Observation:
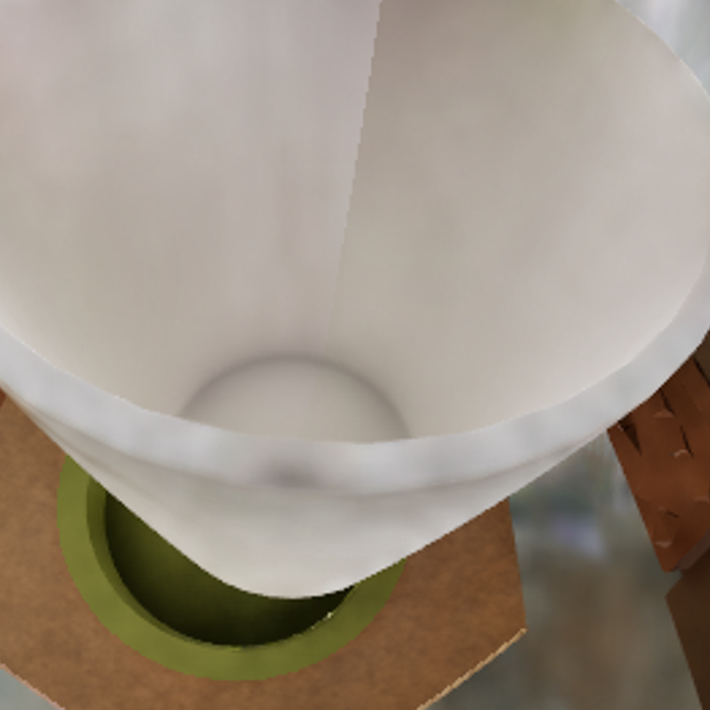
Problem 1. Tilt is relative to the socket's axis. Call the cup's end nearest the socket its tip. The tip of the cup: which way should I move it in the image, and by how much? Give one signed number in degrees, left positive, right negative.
-3°

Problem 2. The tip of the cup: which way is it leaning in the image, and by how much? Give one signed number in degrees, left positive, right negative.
3°

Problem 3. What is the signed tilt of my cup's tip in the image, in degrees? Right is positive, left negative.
-3°

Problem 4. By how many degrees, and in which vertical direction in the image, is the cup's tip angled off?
8° down

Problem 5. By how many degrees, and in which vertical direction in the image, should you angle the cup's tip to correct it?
8° up

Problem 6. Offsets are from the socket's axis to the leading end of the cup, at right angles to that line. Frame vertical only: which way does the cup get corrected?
Toward the bottom

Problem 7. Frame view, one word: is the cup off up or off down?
up

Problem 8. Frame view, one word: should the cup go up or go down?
down

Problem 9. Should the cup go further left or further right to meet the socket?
left

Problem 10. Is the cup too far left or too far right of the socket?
right

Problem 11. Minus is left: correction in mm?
-10 mm
